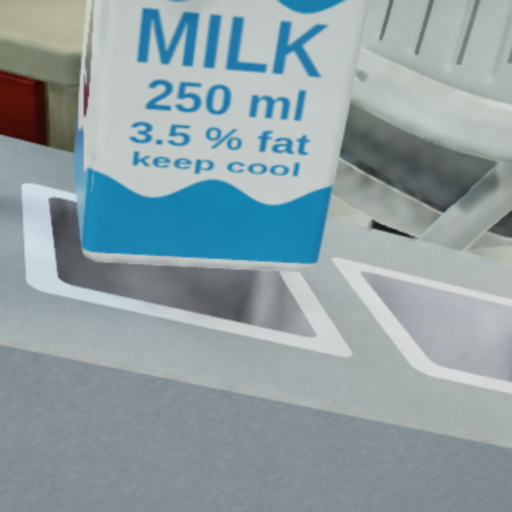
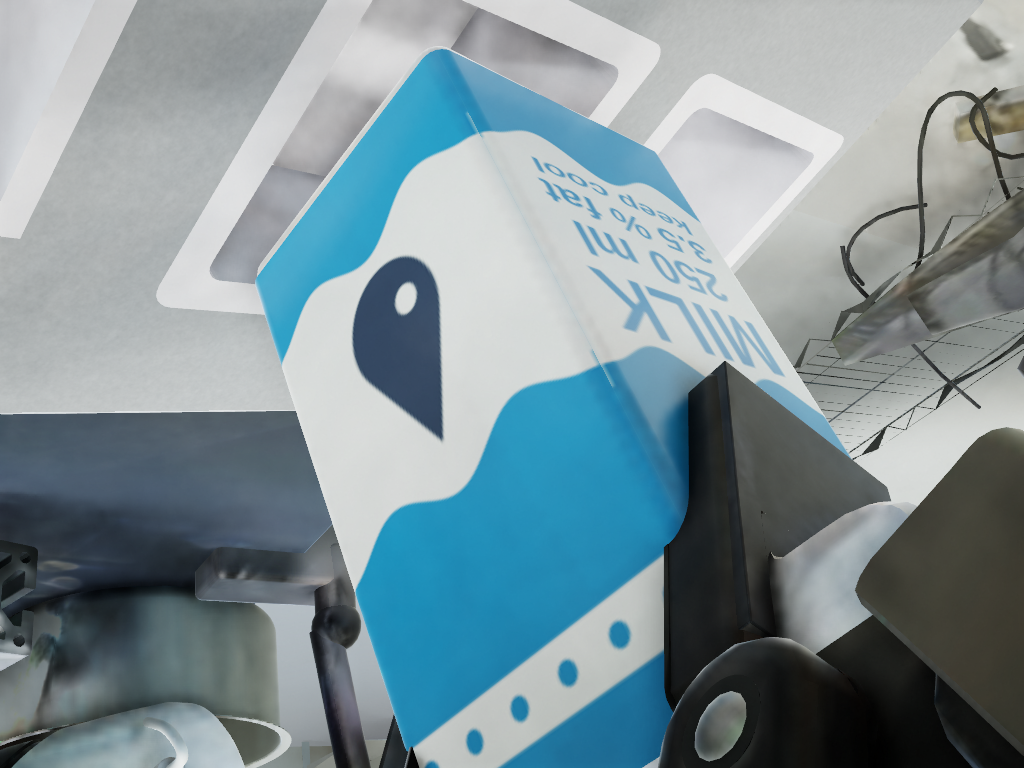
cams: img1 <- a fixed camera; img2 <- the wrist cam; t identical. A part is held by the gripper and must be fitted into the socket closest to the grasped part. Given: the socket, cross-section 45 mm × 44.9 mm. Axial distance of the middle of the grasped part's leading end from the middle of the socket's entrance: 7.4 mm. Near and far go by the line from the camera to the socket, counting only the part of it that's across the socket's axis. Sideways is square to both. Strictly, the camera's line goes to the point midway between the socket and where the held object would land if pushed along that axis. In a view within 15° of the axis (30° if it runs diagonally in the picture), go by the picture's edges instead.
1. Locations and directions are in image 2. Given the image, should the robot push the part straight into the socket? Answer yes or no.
No. Tilt the part's back end 9° right and 7° away from the camera, pivoting on its leading end. Then guide it straight in.
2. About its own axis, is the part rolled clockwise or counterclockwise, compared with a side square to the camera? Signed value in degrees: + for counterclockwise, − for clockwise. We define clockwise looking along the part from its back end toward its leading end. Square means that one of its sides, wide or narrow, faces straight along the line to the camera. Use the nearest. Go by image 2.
34
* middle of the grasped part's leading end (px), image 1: (186, 224)
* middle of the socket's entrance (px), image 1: (174, 262)
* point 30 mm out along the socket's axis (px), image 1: (224, 102)
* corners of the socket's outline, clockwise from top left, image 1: (47, 194), (263, 246), (321, 340), (58, 282)
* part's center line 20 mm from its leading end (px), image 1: (200, 115)
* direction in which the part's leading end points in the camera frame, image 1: [-0.12, 0.87, 0.47]
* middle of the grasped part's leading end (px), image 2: (453, 205)
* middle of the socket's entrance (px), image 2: (424, 169)
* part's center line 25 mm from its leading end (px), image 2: (524, 353)
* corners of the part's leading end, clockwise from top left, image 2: (424, 30), (648, 142), (473, 330), (246, 272)
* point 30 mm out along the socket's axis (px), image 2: (548, 331)
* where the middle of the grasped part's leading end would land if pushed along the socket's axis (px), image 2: (424, 168)
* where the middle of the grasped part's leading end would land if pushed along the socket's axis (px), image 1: (174, 261)
